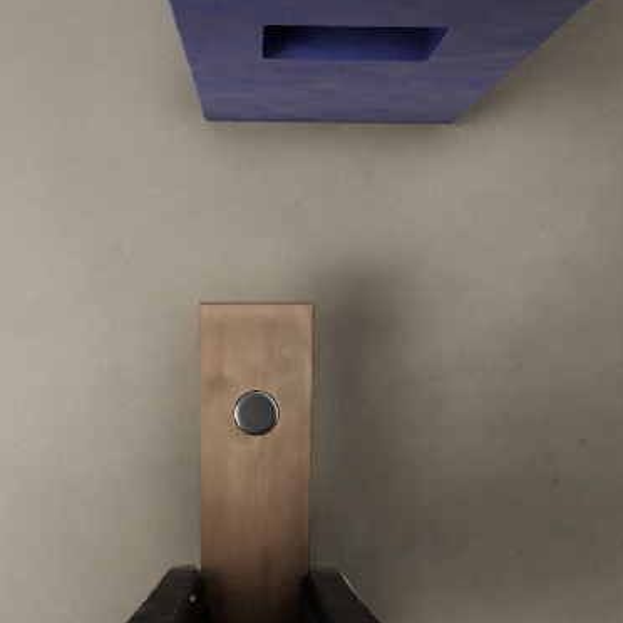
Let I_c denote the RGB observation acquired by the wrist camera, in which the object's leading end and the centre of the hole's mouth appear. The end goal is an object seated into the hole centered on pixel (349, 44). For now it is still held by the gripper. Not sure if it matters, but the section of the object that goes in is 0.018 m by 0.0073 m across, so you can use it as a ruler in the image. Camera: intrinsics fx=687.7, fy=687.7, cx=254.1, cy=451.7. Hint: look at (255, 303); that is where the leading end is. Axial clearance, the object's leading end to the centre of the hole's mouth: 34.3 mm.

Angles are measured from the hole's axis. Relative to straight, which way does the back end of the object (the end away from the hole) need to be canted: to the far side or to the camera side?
Far side
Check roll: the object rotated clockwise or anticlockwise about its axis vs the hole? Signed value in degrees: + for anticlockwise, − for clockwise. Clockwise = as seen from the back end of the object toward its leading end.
-2
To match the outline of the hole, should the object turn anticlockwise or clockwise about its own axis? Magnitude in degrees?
anticlockwise, 2 deg
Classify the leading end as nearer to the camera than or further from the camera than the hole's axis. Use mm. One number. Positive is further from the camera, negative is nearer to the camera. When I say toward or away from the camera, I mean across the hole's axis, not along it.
7.3
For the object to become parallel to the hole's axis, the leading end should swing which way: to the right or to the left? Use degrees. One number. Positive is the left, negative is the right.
-1
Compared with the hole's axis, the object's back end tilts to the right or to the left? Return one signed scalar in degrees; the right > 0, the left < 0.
1
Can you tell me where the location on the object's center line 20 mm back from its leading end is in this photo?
(255, 429)
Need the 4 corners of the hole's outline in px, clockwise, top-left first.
(262, 25), (450, 27), (426, 61), (262, 59)
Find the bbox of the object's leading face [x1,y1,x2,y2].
[197, 302, 315, 303]
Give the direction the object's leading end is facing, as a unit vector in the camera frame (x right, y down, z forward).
[0.00, -0.98, -0.18]
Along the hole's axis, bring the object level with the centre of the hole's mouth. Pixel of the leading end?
(259, 62)
